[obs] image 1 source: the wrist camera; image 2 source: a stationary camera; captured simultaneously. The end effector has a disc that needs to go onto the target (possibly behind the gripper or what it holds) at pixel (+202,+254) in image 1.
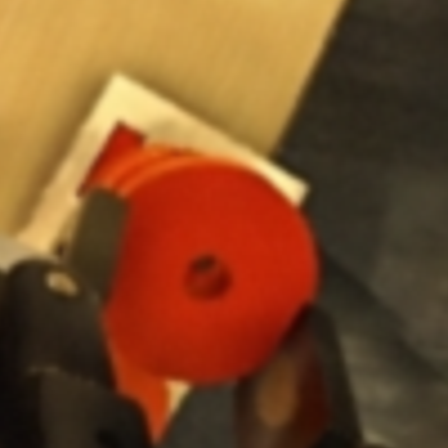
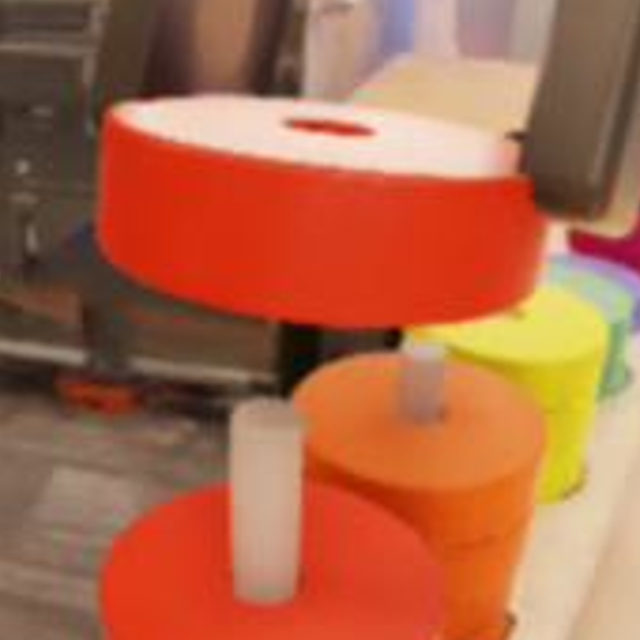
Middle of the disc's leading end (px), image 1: (197,261)
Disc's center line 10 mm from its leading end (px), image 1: (205,277)
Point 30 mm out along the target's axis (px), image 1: (235,285)
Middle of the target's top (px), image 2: (267,413)
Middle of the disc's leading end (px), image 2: (318,249)
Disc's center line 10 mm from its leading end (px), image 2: (332,130)
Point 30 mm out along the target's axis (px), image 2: (281,89)
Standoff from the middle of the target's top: 17.1 mm
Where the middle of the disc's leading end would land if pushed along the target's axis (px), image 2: (308,424)
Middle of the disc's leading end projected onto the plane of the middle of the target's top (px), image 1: (182,246)
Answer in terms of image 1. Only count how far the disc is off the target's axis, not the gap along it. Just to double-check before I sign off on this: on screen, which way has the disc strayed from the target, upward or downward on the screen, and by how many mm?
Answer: Upward, 1.5 mm
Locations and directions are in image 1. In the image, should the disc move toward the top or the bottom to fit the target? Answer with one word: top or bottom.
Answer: bottom
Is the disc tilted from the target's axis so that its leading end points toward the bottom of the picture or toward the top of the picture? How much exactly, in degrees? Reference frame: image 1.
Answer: Up, 5°
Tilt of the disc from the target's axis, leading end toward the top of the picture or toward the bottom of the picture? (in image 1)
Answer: Up
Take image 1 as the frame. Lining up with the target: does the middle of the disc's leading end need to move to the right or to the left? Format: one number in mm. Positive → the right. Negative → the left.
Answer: 3.8
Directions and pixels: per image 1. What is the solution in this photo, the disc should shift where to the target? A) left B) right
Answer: B
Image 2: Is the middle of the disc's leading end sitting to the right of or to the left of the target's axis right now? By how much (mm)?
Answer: Right, 3.8 mm
